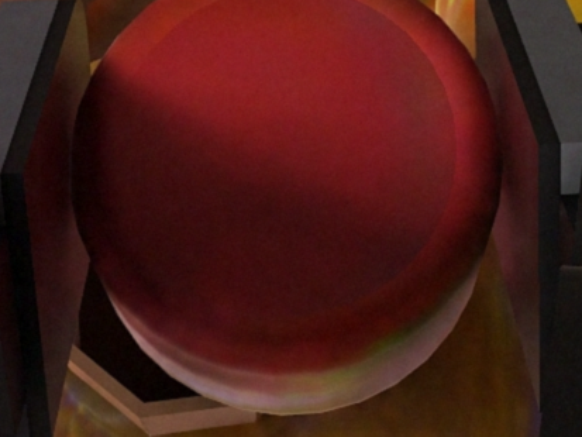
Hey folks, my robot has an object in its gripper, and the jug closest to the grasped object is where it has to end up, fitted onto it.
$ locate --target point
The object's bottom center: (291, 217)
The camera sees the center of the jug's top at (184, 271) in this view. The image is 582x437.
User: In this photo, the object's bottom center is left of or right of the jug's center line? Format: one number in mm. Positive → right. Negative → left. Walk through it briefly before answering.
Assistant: Bottom at (291, 217), jug at (184, 271)
Gap along the axis ≈ 22.5 mm
Pushed straight on, it lands at (290, 266)
Its miss has a component of 105.4 px right
Scale that way ≈ 9.62 px/mm
Offset = 105.4 / 9.62 = 11.0 mm
Answer: 11.0
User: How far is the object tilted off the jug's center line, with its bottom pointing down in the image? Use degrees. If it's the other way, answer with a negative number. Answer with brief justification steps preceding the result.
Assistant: Bottom at (291, 217)
20 mm back along its center line: (288, 152)
If it were straight, that would be at (292, 162)
The difference has a component of 10.1 px up in the image
At about 11.96 px/mm, that's 10.1 / 11.96 = 0.8 mm
Its back end leans asin(0.8 / 20) = 2° that way, so its bottom points down in the image
Answer: 2
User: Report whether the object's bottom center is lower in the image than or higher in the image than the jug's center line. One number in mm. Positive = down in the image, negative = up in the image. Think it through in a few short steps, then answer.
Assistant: Bottom at (291, 217), jug at (184, 271)
Gap along the axis ≈ 22.5 mm
Pushed straight on, it lands at (290, 266)
Its miss has a component of 5.4 px up in the image
Scale that way ≈ 9.64 px/mm
Offset = 5.4 / 9.64 = 0.6 mm
Answer: -0.6
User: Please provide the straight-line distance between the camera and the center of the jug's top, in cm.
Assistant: 18.5 cm
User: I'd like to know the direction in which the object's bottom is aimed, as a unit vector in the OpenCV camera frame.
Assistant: [-0.02, 0.44, 0.90]
